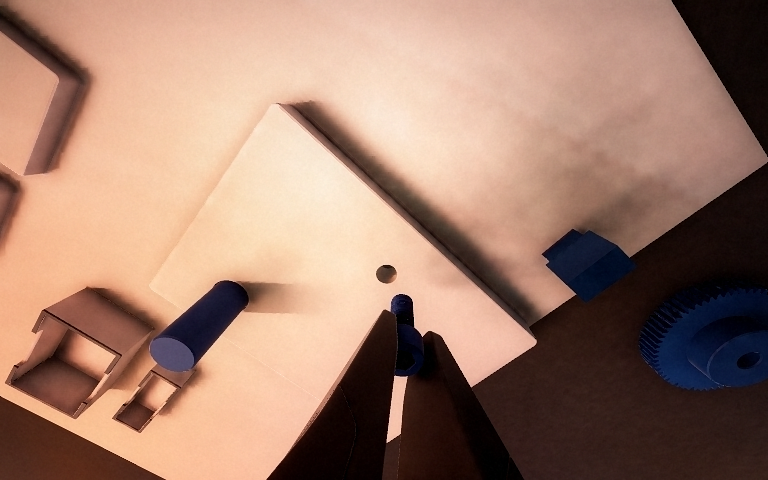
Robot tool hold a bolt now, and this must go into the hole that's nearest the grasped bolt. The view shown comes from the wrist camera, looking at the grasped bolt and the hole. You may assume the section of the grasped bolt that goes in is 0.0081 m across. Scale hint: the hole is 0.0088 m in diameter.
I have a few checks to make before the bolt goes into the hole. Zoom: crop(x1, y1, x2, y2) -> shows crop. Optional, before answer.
crop(350, 230, 490, 370)
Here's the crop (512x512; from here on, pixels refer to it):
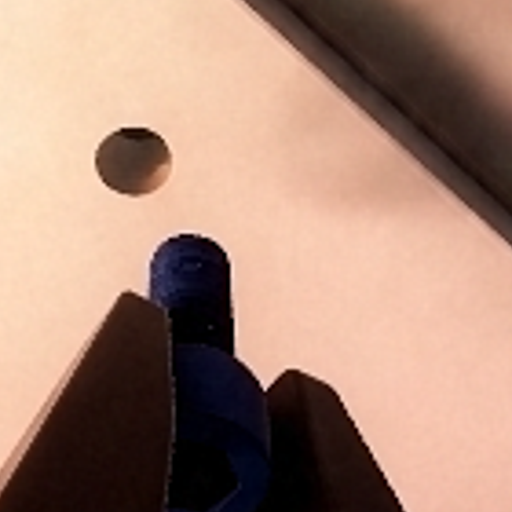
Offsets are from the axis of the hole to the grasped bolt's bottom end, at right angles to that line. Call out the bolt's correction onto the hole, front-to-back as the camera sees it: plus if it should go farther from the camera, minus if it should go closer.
-1.8 mm
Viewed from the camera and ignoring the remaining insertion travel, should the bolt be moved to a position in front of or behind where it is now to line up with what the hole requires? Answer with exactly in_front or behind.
in_front
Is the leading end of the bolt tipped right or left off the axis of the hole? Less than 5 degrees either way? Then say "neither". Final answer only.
neither
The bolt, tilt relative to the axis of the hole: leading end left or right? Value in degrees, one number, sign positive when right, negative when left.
0.5
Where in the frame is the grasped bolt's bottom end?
x=189, y=264
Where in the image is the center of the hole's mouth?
x=134, y=162
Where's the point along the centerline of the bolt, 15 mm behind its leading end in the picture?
x=189, y=361
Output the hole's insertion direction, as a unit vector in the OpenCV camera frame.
[0.05, -0.37, 0.93]
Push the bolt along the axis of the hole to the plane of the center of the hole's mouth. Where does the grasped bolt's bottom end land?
x=188, y=177
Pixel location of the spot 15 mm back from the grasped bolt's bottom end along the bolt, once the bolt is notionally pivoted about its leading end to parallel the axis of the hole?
x=191, y=362
